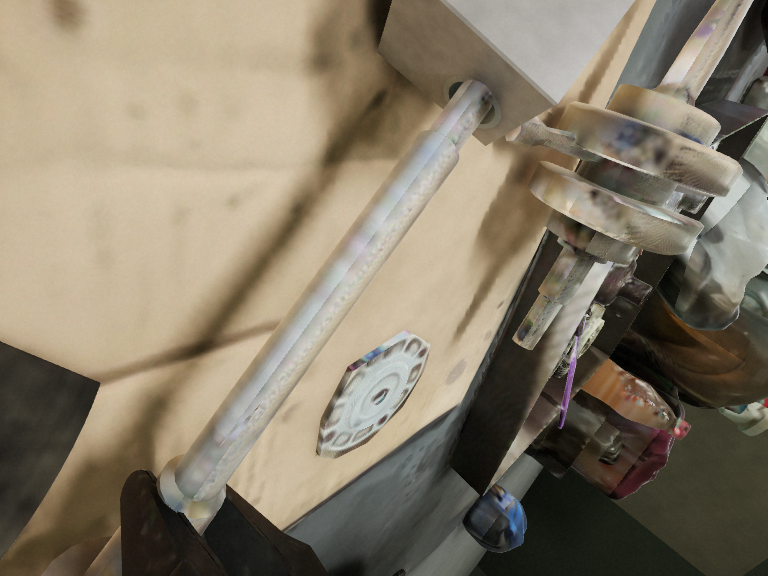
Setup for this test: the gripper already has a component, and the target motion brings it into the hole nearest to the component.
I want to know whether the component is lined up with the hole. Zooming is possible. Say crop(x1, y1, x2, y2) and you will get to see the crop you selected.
crop(280, 10, 630, 360)
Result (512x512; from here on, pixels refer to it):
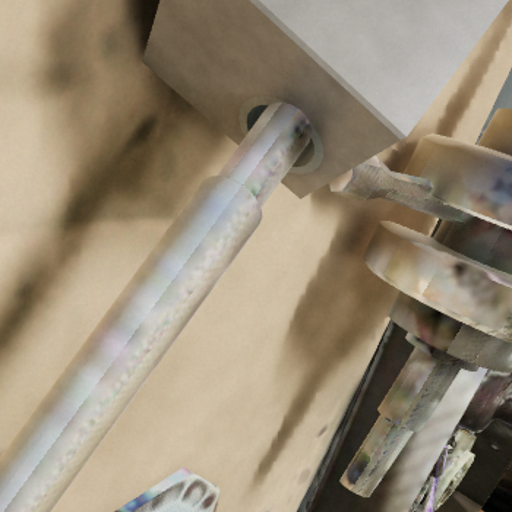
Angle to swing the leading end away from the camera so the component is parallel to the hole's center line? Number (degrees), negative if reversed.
-1.2
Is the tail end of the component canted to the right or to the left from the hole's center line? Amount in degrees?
right, 1.0 degrees
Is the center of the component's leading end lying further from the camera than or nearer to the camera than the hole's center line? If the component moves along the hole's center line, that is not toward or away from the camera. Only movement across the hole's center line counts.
nearer
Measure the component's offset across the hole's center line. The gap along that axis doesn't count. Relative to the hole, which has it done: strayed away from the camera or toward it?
toward
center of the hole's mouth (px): (279, 137)
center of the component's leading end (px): (287, 125)
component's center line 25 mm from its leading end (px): (200, 245)
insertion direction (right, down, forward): [0.60, -0.80, 0.00]
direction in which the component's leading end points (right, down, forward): [0.58, -0.81, 0.02]
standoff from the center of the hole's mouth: 0.8 mm
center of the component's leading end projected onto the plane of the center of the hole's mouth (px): (290, 121)
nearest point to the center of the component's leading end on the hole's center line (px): (277, 141)
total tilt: 1.6 degrees
